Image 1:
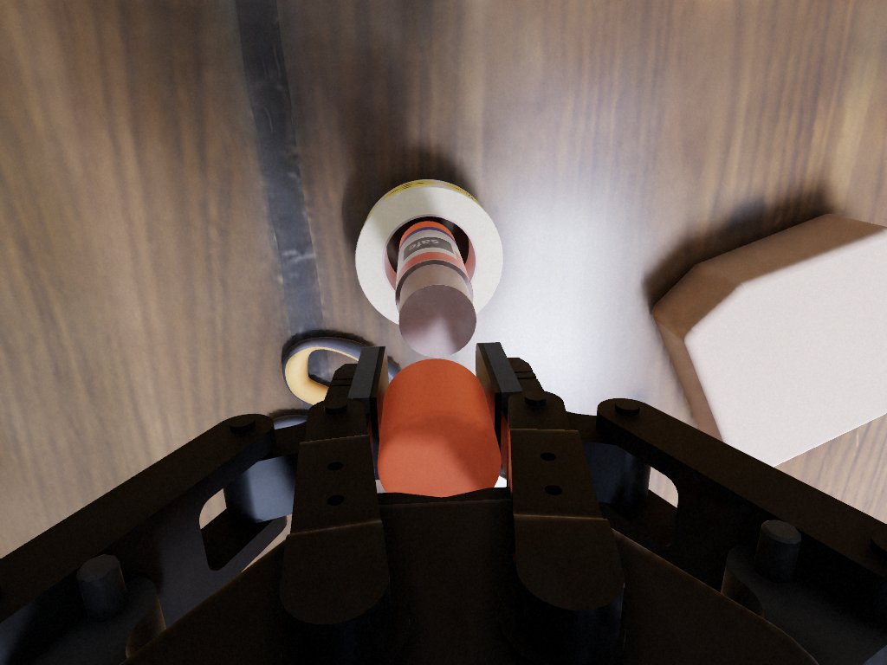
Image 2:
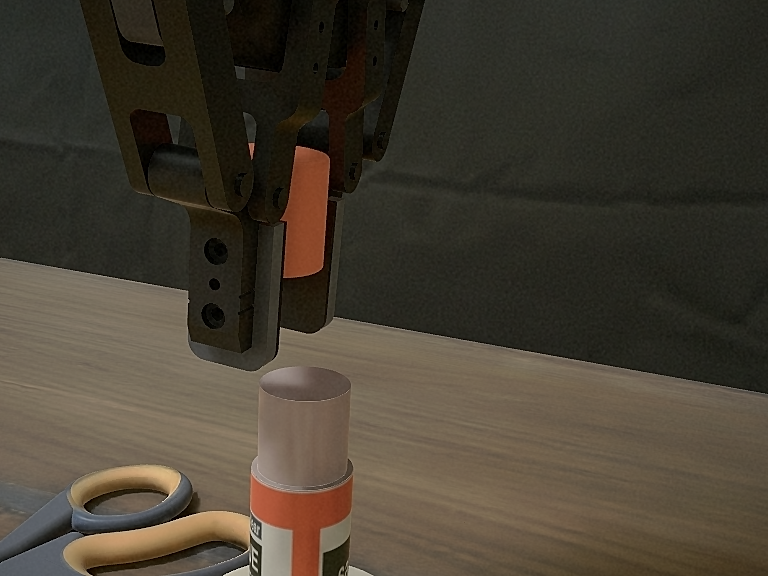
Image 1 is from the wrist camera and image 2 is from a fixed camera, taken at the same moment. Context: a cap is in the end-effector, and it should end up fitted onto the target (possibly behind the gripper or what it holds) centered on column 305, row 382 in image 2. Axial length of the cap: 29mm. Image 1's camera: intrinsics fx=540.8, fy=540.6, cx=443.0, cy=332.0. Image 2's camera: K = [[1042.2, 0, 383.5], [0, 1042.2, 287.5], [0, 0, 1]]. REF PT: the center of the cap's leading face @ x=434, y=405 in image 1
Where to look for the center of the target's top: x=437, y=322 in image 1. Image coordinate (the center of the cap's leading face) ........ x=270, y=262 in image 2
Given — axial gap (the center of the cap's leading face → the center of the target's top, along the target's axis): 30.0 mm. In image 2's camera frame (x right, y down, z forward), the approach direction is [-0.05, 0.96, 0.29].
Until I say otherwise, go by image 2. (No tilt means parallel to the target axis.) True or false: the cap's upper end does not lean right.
false
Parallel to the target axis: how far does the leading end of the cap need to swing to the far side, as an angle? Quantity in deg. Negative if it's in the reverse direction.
-1
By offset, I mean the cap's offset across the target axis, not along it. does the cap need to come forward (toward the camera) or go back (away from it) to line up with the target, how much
forward, 7.7 mm
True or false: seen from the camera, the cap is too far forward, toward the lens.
False
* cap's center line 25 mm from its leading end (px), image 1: x=439, y=458
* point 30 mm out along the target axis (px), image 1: x=443, y=363
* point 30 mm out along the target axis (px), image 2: x=308, y=271
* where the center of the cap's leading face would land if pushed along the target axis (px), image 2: x=268, y=371
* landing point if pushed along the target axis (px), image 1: x=430, y=358
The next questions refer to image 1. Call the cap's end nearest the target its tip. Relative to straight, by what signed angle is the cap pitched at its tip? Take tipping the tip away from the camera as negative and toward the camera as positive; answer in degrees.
-2°
